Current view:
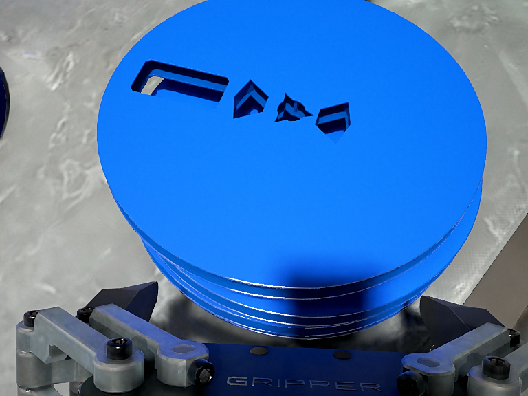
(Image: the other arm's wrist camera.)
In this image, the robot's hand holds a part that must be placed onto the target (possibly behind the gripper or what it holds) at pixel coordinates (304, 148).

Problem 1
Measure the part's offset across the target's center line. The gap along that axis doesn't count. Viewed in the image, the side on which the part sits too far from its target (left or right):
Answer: Left
